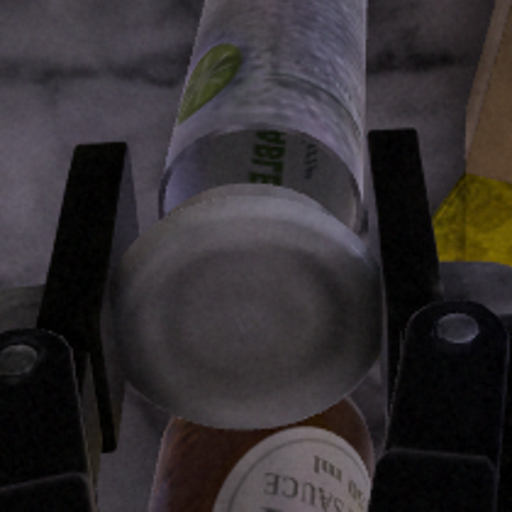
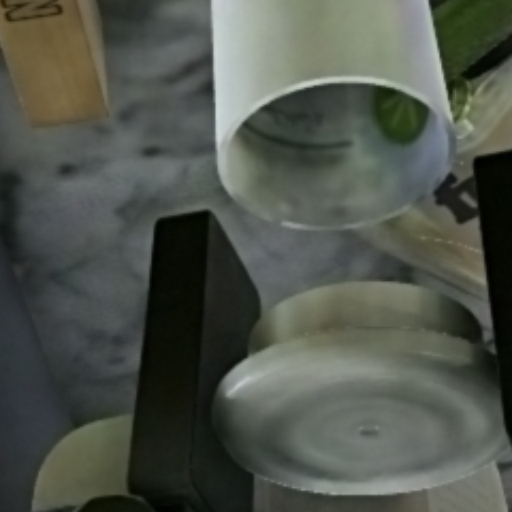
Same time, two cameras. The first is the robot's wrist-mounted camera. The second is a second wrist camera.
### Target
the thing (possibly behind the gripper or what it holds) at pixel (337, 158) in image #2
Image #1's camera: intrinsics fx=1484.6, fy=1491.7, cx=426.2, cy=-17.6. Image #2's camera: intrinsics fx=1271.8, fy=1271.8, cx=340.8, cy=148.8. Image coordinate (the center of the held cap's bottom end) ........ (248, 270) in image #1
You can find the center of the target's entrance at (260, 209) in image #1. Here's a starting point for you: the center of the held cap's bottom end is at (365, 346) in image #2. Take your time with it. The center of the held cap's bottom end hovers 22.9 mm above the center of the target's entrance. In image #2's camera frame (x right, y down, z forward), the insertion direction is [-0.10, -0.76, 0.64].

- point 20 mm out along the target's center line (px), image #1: (248, 298)
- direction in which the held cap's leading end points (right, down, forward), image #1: [-0.09, -0.46, 0.88]
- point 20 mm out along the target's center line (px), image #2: (354, 293)
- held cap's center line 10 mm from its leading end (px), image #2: (369, 424)
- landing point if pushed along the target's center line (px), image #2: (346, 191)
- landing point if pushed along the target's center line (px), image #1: (262, 169)
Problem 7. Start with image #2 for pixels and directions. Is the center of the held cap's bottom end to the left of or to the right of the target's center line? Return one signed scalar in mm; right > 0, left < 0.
+1
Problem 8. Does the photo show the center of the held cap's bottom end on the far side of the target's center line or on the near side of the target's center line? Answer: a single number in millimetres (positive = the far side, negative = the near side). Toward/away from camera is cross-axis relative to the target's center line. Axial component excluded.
+7
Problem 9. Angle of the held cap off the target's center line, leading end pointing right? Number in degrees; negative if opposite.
+4
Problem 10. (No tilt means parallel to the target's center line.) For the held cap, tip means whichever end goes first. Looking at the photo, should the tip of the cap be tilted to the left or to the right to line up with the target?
To the left.
